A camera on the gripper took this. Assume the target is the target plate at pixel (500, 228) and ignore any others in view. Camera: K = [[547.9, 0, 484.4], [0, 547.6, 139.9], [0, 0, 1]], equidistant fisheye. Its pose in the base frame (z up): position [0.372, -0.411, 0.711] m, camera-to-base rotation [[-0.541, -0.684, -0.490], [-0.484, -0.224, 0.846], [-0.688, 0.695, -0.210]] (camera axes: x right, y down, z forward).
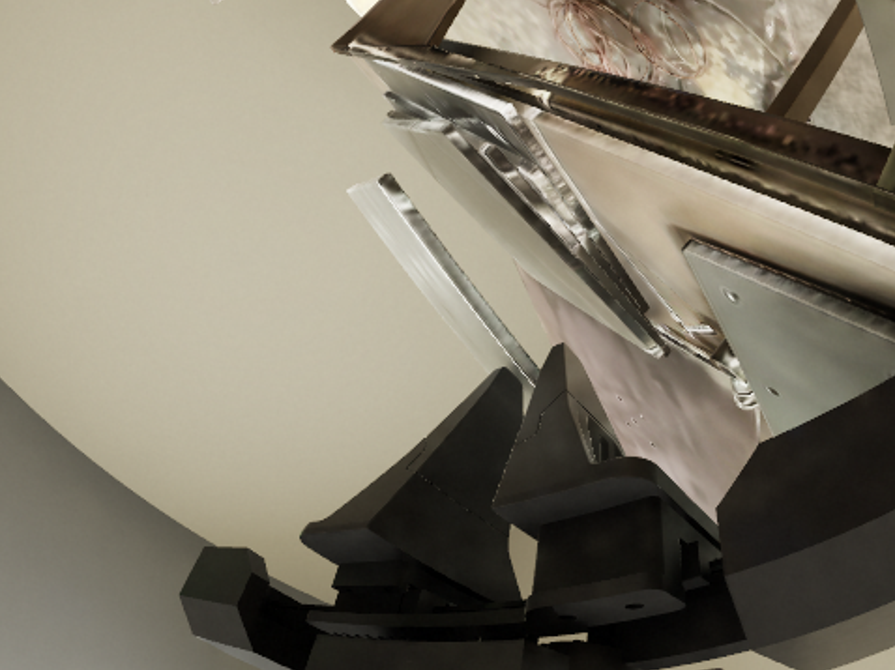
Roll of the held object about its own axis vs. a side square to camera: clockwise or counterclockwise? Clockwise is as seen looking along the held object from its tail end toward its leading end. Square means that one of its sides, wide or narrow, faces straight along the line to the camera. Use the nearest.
clockwise

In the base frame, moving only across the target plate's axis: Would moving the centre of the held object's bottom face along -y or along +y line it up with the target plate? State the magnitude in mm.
+y, 34.0 mm

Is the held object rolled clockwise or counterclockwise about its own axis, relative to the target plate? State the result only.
counterclockwise

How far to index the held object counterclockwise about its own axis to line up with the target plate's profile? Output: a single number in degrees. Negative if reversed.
-8

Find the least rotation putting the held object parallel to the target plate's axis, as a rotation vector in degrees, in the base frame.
[-2, -10, 0]

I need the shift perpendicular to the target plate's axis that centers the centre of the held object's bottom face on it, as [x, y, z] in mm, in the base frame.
[-9.7, 34.0, 0.0]

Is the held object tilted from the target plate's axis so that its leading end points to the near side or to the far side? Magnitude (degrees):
far side, 8 degrees

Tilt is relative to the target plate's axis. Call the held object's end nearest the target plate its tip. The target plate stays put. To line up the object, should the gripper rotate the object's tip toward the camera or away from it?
Rotate the tip 8° toward the camera.

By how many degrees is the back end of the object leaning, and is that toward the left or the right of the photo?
7°, toward the left.

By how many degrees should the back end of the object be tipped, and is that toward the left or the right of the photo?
7°, toward the right.

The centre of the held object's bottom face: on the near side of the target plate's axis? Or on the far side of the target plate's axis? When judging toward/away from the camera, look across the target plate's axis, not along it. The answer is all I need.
near side

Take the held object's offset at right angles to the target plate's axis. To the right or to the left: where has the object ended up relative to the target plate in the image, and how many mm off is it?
To the right, 14.2 mm

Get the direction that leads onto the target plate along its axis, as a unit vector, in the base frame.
[0.00, 0.00, -1.00]
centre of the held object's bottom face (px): (466, 314)
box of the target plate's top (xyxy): [379, 122, 659, 361]
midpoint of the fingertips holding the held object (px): (540, 361)
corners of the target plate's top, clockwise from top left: (379, 122), (443, 128), (659, 361), (529, 278)
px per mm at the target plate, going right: 2.3
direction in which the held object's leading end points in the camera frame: [0.76, -0.57, 0.32]
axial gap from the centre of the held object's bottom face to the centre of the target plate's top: 36.5 mm
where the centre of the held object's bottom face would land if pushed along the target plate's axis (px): (532, 244)
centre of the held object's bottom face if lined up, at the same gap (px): (443, 288)
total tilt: 10 degrees
